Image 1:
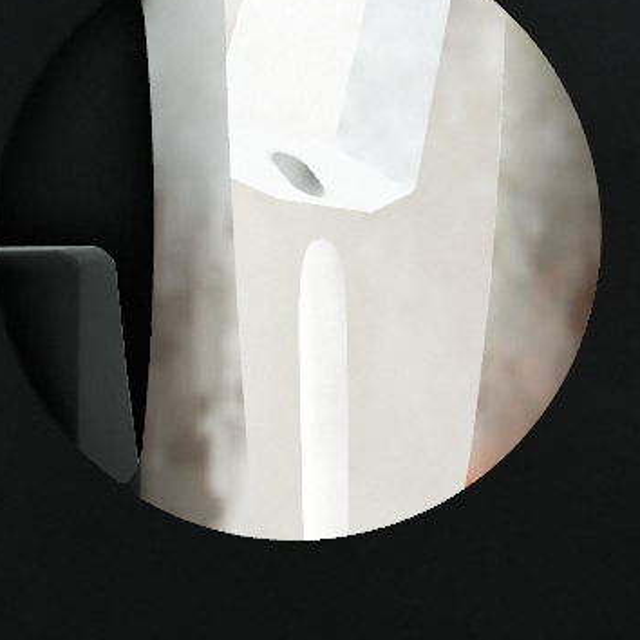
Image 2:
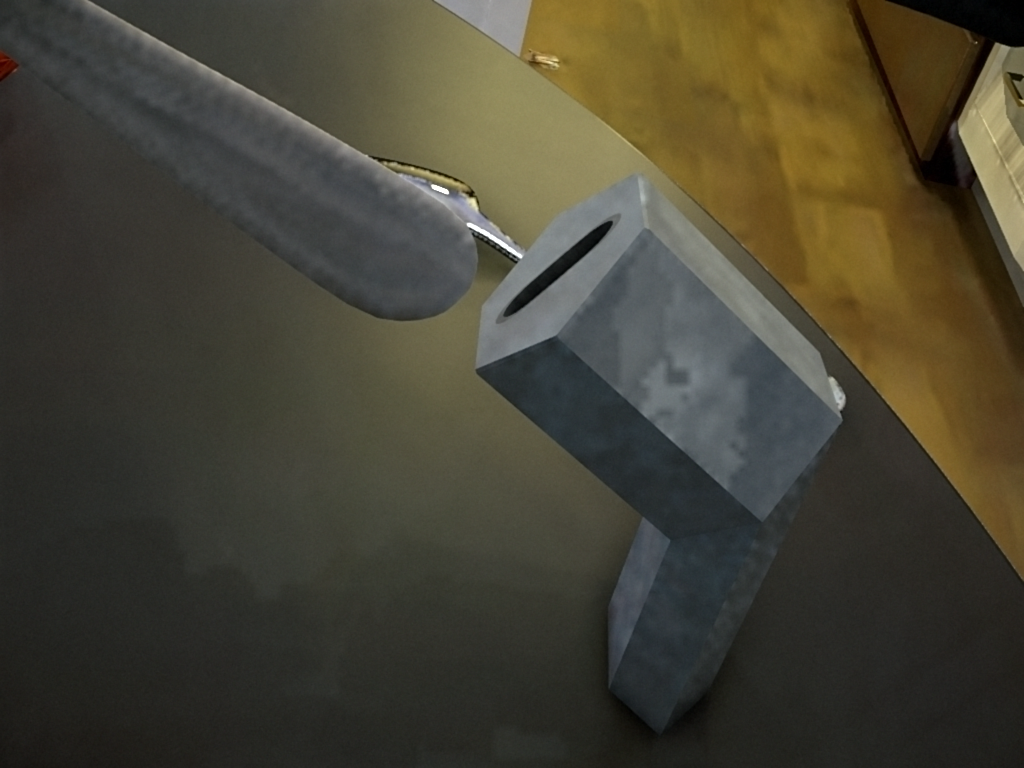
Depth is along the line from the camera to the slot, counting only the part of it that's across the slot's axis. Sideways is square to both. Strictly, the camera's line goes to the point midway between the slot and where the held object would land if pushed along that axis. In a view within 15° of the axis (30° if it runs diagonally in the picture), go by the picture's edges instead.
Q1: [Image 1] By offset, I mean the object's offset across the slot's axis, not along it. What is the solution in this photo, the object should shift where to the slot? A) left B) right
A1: A
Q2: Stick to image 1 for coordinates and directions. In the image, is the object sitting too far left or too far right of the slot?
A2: Right
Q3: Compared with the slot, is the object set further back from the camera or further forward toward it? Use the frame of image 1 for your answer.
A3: Further back
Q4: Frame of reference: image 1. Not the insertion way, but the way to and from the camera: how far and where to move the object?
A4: 11 mm closer to the camera
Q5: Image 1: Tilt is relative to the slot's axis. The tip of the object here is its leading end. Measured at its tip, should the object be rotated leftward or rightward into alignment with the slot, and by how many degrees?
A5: Rightward, 13°
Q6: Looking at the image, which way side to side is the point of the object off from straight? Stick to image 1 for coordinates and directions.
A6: Left
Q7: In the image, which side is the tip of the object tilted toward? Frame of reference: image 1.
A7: Left
